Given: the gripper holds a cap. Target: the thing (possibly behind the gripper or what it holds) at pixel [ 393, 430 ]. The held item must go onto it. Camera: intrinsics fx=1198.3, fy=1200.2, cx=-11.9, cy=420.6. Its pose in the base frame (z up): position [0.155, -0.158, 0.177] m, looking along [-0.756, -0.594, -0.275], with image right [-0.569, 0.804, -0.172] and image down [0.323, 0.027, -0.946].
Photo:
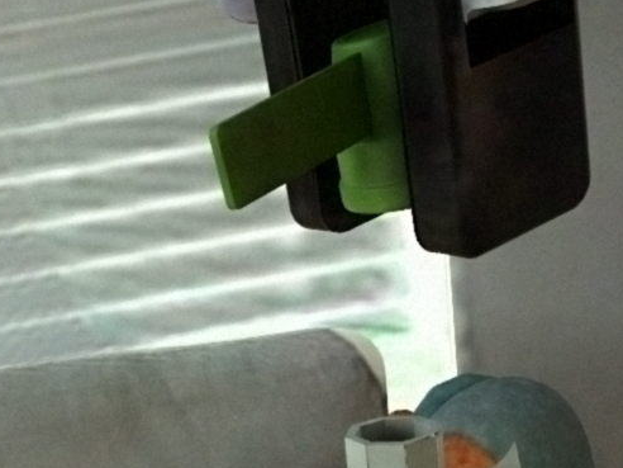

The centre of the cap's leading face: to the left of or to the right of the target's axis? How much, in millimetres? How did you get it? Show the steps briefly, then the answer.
Bottom at [419, 188], target at [393, 430]
Gap along the axis ≈ 31.5 mm
Pushed straight on, it lands at [437, 431]
Its miss has a component of 44.1 px to the right
Scale that way ≈ 8.08 px/mm
Offset = 44.1 / 8.08 = 5.5 mm
So: 5.5 mm right

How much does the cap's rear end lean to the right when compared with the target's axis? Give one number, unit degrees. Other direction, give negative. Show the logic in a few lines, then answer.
Bottom at [419, 188]
20 mm back along its center line: [385, 25]
If it were straight, that would be at [407, 18]
The difference has a component of 23.1 px to the left
At about 9.1 px/mm, that's 23.1 / 9.1 = 2.5 mm
Its rear end leans asin(2.5 / 20) = 7° that way, so its bottom points to the right
So: -7

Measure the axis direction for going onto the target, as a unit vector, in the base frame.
[0.00, 0.00, -1.00]

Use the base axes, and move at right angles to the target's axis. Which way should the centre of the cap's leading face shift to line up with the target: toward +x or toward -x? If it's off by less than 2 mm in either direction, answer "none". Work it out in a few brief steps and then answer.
Move to the right ≈ -5.5 mm, along [-0.31, 0.95, 0.00]
Move further from the camera ≈ 1.9 mm, along [-0.95, -0.31, 0.00]
x: -5.5 × -0.31 + 1.9 × -0.95 = -0.1 mm
So: none

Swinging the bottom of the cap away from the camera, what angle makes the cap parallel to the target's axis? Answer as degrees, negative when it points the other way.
-6

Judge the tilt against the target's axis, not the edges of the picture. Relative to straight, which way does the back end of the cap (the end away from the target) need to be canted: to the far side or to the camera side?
Far side

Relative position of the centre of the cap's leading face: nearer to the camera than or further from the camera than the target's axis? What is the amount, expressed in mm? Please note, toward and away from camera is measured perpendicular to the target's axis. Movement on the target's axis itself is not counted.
1.9 mm nearer

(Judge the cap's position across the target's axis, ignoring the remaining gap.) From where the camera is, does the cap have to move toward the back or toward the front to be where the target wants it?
back

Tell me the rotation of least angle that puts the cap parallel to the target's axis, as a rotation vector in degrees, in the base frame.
[-5, -8, 0]
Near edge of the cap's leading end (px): [423, 207]
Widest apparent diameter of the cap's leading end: 159 px
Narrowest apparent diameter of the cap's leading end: 36 px
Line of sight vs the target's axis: 71°
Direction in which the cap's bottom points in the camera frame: [0.32, 0.89, 0.32]
